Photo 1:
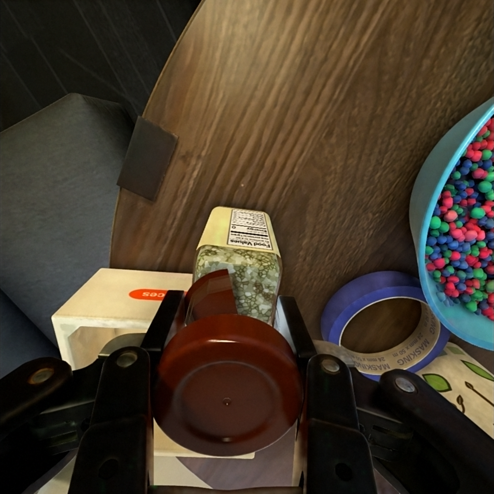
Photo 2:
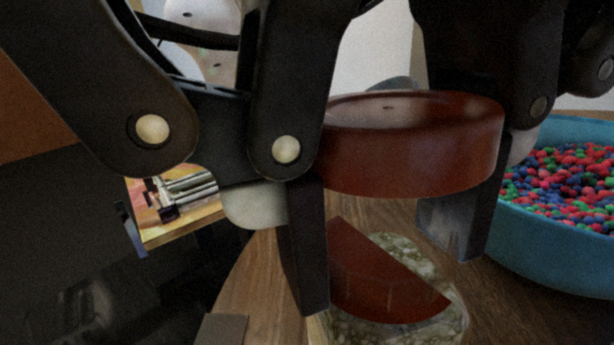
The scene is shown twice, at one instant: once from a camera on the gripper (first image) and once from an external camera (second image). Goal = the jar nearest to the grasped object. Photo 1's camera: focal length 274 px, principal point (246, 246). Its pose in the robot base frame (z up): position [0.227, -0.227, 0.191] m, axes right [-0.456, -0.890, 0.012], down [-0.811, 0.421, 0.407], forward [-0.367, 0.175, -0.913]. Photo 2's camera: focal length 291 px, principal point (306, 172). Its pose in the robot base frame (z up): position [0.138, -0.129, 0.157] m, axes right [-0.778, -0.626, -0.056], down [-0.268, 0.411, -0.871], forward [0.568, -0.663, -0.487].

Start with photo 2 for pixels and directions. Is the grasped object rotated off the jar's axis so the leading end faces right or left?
right

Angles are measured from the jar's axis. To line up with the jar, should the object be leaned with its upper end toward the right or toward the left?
Its upper end should be leaned toward the right.

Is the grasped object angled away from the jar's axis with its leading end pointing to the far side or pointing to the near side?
near side

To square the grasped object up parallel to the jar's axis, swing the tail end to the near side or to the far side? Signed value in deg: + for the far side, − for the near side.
-6
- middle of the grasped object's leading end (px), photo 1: (228, 372)
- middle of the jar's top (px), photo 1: (232, 327)
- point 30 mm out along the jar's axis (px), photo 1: (228, 394)
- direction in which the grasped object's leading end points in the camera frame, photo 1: [-0.04, -0.31, 0.95]
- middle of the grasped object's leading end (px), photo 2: (386, 155)
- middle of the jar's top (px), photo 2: (382, 227)
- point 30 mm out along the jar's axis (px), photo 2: (391, 125)
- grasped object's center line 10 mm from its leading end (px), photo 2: (388, 113)
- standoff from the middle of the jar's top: 22.4 mm
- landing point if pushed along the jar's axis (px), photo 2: (380, 227)
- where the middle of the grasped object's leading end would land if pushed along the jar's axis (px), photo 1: (231, 326)

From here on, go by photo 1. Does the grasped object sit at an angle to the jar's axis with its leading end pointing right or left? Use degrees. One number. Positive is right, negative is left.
-1

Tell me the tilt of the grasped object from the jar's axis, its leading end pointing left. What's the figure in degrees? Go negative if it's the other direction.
1
